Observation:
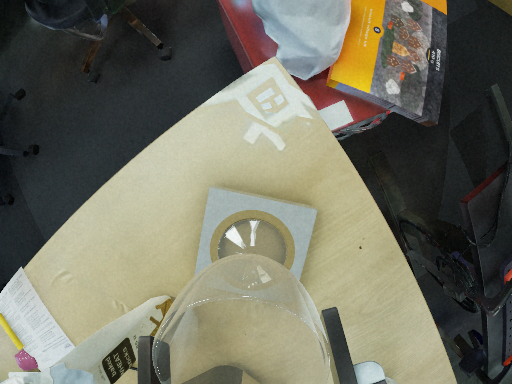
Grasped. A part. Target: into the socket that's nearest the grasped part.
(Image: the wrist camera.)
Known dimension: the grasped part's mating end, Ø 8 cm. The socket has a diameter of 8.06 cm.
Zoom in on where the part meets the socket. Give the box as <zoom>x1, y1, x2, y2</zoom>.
<zoom>80, 114, 350, 384</zoom>
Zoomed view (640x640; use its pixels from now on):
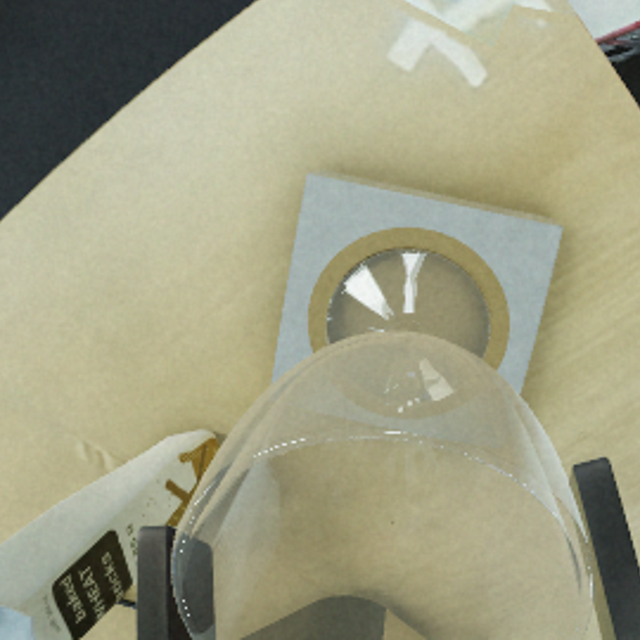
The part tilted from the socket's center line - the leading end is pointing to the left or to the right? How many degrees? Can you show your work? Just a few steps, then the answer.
Leading end at (407, 330)
50 mm back along its center line: (404, 361)
If it were straight, that would be at (401, 367)
The difference has a component of 1.9 px to the right
At about 2.46 px/mm, that's 1.9 / 2.46 = 0.8 mm
Its back end leans asin(0.8 / 50) = 1° that way, so its leading end points to the left
So: Left, 1°
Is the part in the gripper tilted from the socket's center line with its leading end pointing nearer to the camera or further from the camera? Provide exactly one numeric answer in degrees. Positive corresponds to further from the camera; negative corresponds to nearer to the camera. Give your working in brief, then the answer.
If it were straight, the part would be seen about 18° from end-on
It's seen about 15° from end-on
Its back end leans 18 - 15 = 3° nearer to the camera, so its leading end points further from the camera
So: 3
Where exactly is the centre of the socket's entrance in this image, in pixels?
(407, 327)
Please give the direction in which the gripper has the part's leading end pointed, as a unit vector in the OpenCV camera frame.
[0.01, -0.03, 1.00]
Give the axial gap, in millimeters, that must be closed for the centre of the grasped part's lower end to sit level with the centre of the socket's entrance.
Can't tell exactly from this far: probably 0 to 27 mm. A closer look would help.
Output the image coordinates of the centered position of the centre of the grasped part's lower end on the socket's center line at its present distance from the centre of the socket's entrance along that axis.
(407, 330)
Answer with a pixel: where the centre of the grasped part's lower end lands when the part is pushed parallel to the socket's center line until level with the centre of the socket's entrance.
(408, 327)
